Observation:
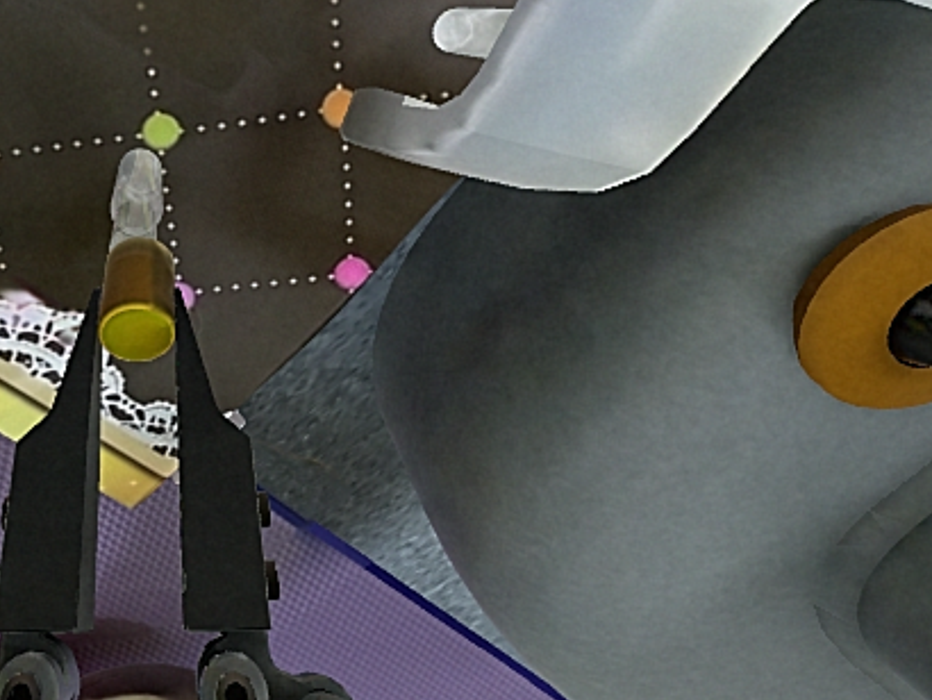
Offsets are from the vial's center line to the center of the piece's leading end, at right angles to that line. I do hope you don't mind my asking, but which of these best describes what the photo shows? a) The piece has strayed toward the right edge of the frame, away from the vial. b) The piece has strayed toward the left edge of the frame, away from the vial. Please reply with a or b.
a
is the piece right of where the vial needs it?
yes
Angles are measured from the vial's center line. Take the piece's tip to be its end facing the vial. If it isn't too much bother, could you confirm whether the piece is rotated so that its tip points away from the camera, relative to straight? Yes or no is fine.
No
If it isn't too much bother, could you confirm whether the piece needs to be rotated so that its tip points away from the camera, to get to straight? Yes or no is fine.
Yes
